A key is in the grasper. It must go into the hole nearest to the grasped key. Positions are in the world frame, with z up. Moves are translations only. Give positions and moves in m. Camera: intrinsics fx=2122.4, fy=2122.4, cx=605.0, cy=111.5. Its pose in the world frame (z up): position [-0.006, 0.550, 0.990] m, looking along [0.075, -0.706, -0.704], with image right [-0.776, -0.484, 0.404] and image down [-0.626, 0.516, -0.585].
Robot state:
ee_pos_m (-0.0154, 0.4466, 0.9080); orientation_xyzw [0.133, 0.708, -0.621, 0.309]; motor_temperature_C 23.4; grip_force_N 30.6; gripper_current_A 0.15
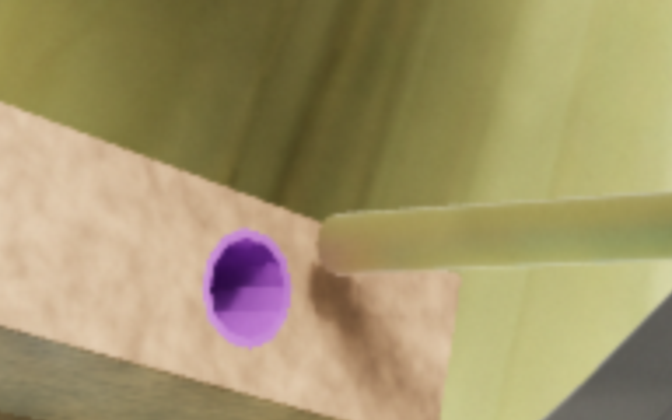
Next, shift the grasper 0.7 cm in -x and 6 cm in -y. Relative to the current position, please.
(-0.0070, -0.0600, 0.0000)
